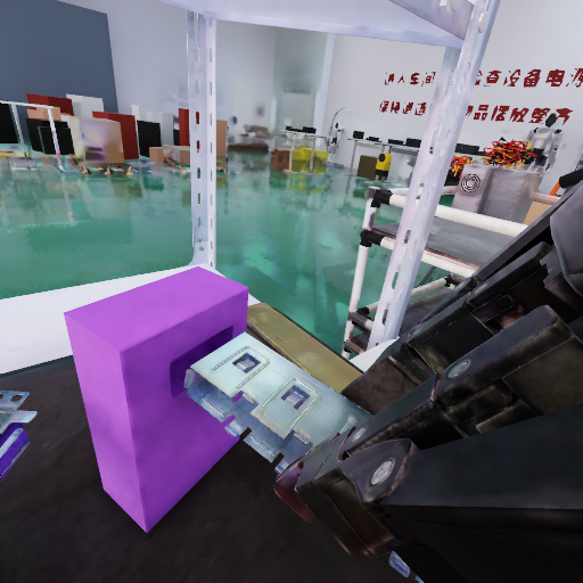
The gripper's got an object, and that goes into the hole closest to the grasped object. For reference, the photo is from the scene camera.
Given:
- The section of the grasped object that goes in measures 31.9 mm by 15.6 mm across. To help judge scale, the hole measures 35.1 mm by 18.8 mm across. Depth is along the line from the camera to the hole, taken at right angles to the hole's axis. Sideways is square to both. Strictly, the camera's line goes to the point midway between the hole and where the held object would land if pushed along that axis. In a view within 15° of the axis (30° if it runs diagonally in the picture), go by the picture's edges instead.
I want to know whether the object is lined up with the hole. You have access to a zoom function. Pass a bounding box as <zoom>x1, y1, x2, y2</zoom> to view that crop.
<zoom>100, 230, 370, 500</zoom>
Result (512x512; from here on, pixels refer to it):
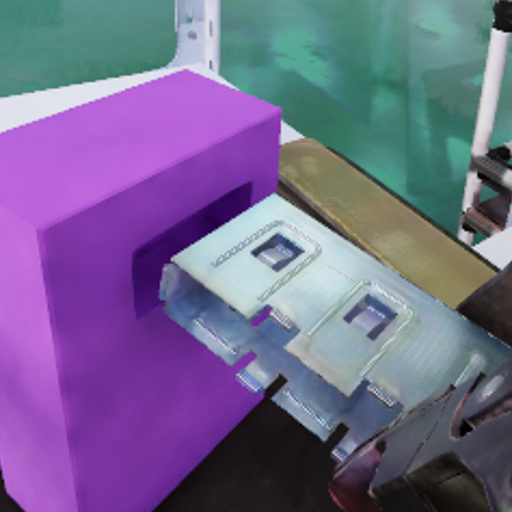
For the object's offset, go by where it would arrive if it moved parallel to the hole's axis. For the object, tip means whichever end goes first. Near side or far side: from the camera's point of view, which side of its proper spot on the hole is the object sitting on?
Near side
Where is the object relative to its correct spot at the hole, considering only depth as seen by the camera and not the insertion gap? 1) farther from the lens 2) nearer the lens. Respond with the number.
2
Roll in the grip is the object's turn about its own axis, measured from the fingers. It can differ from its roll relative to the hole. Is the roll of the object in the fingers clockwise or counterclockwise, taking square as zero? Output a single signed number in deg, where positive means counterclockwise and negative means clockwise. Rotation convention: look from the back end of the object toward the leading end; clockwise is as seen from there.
-3
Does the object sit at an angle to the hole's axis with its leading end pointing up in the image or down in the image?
up
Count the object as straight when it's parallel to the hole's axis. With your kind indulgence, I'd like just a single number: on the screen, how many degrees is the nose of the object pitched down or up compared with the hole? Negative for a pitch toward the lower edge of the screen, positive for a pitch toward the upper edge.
+7°
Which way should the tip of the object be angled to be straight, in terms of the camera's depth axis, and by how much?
Away from the camera, 8°
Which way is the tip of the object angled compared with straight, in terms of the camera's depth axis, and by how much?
Toward the camera, 8°
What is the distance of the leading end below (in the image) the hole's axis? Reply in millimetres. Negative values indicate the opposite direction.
-2.1
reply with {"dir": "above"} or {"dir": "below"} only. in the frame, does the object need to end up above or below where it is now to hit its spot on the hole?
{"dir": "below"}
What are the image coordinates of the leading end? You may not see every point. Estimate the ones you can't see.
(216, 244)
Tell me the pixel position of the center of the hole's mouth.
(197, 245)
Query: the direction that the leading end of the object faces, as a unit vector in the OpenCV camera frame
[-0.80, -0.49, 0.35]
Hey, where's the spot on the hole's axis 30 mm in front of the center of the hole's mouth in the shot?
(304, 307)
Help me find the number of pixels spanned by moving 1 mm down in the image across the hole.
4.7
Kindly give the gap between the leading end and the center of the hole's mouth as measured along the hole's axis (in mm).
6.0 mm
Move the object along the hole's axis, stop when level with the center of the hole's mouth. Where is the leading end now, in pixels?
(196, 233)
